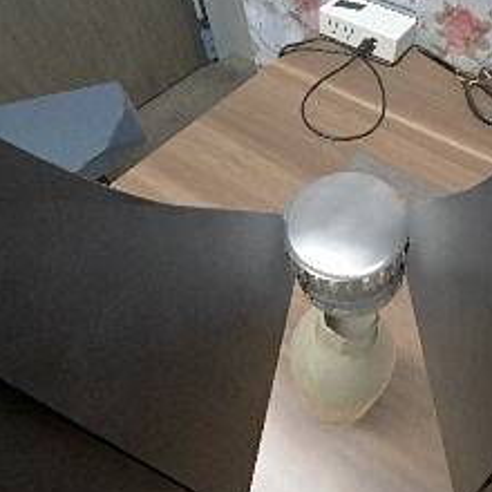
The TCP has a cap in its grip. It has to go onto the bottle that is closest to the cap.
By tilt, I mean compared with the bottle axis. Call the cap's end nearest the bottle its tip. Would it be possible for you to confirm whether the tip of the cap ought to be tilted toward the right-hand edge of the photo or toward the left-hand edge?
It ought to be tilted toward the left-hand edge.
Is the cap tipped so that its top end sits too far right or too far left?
left
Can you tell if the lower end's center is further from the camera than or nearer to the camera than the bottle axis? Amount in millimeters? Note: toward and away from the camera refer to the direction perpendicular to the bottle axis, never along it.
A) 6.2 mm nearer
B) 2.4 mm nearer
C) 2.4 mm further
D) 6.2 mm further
A
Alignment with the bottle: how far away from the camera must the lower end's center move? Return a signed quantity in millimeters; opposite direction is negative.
6.2
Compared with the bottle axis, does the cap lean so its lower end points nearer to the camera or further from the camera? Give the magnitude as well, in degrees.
further, 3°
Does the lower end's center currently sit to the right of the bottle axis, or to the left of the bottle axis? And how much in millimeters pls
left, 1.4 mm
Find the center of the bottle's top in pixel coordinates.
(349, 311)
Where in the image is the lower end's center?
(351, 268)
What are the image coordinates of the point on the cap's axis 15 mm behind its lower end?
(348, 246)
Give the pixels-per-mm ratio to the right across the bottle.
2.2
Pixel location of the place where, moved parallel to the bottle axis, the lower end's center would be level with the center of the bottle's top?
(344, 324)
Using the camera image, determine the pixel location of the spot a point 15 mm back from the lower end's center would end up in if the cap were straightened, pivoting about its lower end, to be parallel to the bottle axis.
(354, 244)
